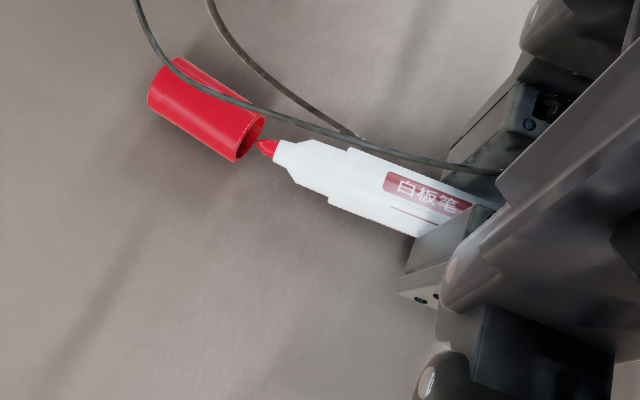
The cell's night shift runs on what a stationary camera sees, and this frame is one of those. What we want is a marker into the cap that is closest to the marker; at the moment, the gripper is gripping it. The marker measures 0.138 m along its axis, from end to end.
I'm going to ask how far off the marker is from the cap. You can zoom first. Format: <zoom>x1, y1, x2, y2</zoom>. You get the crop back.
<zoom>190, 70, 350, 230</zoom>
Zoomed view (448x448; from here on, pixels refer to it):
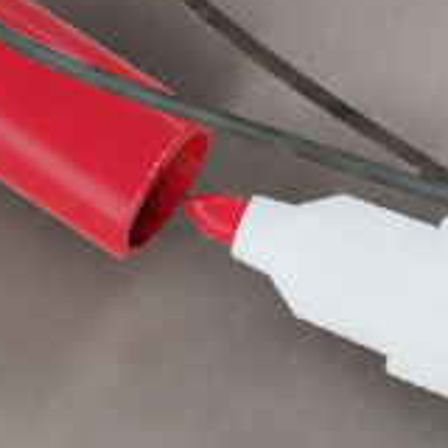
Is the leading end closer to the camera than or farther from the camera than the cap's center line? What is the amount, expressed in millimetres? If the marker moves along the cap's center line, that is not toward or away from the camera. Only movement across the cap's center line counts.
1.8 mm closer
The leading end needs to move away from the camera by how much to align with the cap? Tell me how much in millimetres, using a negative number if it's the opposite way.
1.8
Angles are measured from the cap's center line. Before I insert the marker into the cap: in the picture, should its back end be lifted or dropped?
Dropped
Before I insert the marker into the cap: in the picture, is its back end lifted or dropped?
Lifted
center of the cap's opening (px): (168, 190)
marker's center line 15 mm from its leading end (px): (329, 259)
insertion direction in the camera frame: [-0.83, -0.55, 0.06]
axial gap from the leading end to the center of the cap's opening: 2.7 mm
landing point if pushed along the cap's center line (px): (165, 188)
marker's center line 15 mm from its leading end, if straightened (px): (314, 286)
